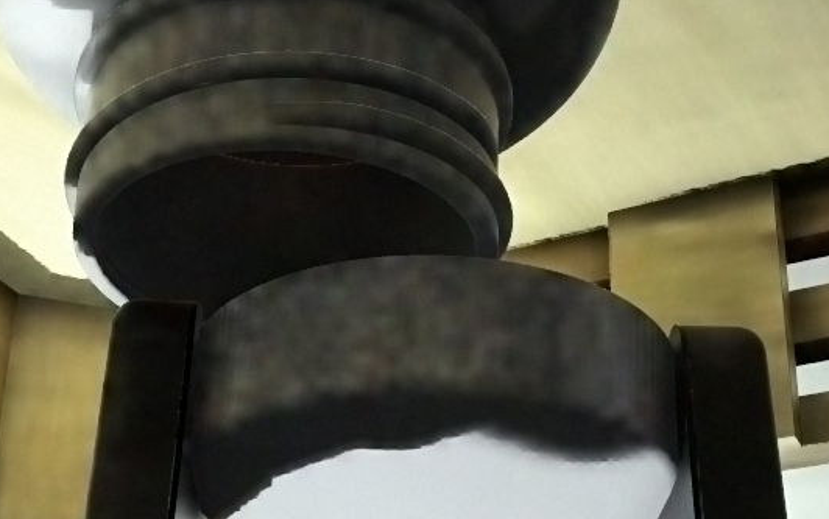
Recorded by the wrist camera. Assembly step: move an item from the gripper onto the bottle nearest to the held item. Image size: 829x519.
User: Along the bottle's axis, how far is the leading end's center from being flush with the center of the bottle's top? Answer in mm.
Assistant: 7 mm
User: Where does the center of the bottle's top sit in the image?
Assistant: (284, 259)
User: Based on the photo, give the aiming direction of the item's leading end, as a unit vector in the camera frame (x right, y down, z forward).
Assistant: [0.06, -0.90, 0.42]
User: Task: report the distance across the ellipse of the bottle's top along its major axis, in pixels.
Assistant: 425 px
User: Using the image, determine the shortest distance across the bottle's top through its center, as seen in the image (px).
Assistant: 216 px
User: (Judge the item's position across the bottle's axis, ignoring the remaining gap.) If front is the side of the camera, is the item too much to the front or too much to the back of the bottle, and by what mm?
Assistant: Too much to the back, 7 mm.
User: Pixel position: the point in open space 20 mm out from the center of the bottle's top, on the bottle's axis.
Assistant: (271, 483)
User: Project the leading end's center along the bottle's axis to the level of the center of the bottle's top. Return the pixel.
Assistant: (429, 307)
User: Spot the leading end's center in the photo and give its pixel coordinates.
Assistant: (428, 375)
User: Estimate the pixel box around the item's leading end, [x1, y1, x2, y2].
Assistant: [188, 253, 676, 469]
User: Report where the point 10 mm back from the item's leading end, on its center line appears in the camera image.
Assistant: (426, 485)
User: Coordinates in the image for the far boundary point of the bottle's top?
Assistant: (288, 356)
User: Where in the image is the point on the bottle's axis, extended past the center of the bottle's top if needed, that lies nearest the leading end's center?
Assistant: (280, 330)
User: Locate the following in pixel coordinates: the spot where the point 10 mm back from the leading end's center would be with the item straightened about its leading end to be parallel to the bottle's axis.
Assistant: (427, 485)
